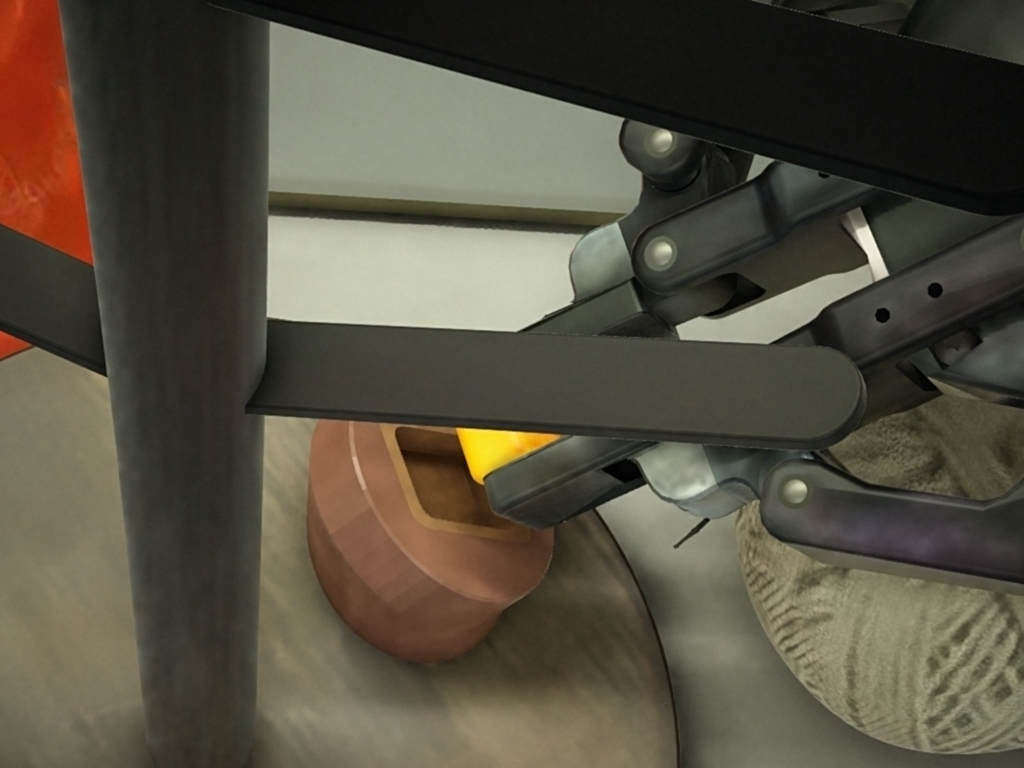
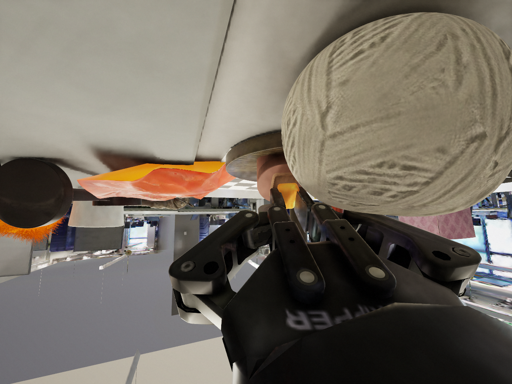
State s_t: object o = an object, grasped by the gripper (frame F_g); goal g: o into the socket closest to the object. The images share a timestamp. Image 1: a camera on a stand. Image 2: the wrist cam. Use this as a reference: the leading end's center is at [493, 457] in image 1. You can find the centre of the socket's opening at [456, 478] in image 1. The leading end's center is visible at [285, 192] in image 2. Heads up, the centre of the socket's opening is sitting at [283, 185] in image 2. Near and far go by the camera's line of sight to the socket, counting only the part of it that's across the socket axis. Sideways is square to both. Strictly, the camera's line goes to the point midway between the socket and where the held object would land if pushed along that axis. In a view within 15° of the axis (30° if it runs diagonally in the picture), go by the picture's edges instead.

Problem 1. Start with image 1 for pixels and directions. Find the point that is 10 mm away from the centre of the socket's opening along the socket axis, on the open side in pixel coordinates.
[493, 452]
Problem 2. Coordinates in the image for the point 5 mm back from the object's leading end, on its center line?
[515, 444]
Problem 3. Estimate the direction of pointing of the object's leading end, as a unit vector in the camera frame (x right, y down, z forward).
[-0.75, 0.45, 0.49]
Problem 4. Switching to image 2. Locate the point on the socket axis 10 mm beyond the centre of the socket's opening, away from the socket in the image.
[284, 193]
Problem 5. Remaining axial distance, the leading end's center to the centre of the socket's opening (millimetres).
9 mm
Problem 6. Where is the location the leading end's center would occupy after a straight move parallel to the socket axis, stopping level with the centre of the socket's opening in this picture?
[284, 185]
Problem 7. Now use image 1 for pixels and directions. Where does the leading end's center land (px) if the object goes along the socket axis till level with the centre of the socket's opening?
[459, 481]
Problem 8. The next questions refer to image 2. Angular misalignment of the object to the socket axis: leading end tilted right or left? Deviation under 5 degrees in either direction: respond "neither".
neither
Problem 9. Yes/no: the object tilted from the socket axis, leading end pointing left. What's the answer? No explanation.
yes
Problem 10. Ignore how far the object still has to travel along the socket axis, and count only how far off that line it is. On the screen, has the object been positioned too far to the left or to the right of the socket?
It has been positioned too far to the right.
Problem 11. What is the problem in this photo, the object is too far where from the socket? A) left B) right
B
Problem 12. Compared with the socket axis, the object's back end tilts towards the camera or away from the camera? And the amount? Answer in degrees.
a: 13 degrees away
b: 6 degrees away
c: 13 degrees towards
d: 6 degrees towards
d
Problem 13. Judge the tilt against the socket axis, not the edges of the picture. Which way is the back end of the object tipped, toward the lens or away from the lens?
Toward the lens
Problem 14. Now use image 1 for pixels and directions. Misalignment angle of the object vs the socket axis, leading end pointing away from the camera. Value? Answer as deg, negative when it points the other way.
-5
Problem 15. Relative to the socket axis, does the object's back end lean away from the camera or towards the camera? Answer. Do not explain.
away
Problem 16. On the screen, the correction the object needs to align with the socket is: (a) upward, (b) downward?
(a) upward
